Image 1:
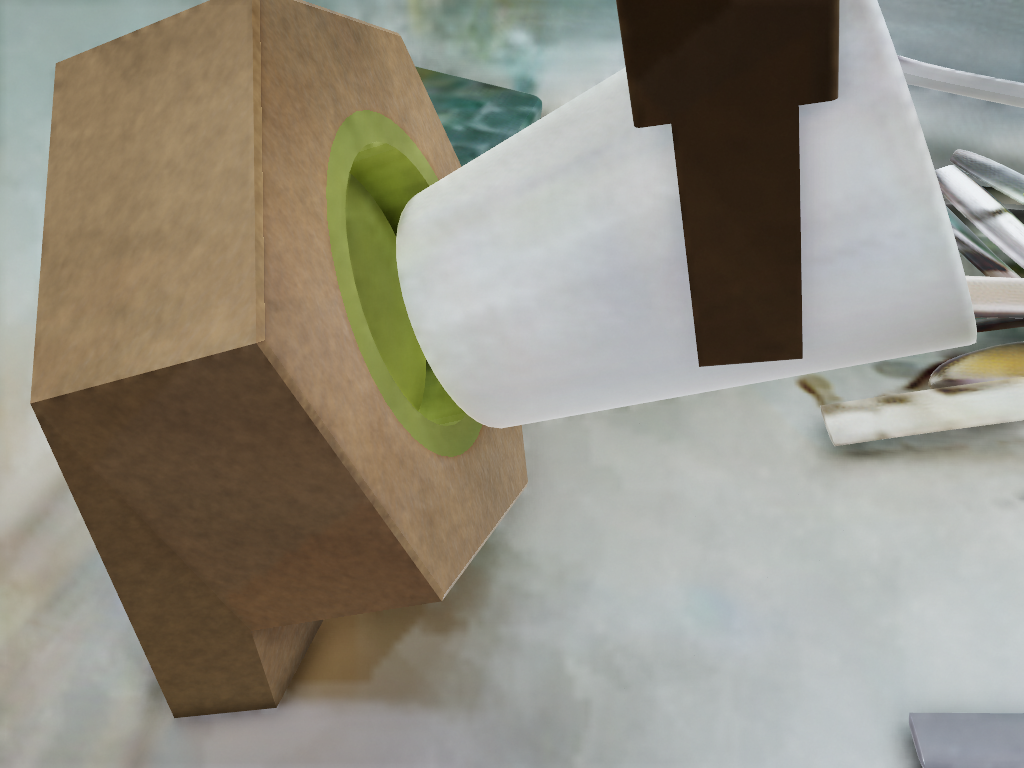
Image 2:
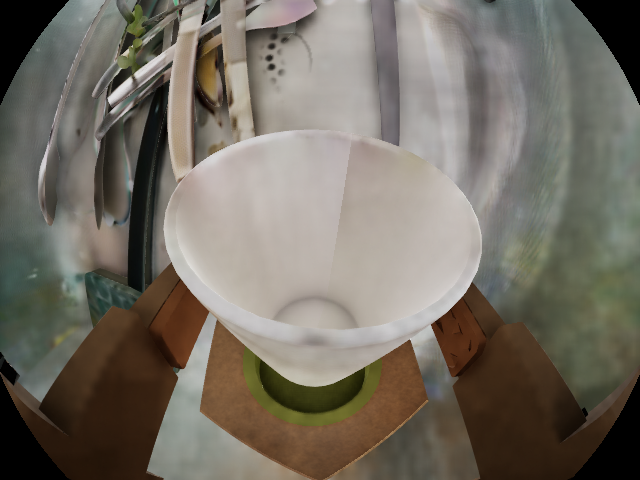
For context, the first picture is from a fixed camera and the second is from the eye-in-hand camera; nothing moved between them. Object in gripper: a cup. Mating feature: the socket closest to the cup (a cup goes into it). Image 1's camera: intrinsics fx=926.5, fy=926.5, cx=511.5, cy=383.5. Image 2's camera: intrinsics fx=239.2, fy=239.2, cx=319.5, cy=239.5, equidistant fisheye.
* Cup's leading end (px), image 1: (465, 310)
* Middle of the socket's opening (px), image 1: (420, 284)
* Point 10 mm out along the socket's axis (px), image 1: (472, 270)
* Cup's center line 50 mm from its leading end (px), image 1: (738, 208)
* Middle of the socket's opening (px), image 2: (312, 358)
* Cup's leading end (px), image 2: (313, 338)
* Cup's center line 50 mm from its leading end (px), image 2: (320, 267)
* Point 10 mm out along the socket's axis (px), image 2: (312, 348)
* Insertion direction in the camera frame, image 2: [-0.03, 0.79, 0.61]
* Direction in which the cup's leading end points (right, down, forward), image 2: [-0.05, 0.71, 0.71]
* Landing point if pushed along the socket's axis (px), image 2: (313, 344)
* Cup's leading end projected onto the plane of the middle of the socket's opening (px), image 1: (436, 318)
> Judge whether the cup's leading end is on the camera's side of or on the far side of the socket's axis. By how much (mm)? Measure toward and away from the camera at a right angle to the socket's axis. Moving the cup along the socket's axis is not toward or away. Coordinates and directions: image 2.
Far side, 7 mm
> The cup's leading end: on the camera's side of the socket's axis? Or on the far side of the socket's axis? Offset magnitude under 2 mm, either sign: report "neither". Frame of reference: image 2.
Far side
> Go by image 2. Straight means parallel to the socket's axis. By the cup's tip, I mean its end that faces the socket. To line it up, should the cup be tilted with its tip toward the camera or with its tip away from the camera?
Tilt it 7° with its tip toward the camera.
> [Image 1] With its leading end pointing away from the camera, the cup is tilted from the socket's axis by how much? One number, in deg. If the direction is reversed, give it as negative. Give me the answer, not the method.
5
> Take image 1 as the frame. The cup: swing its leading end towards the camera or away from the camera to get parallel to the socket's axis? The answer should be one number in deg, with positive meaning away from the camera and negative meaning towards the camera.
-5
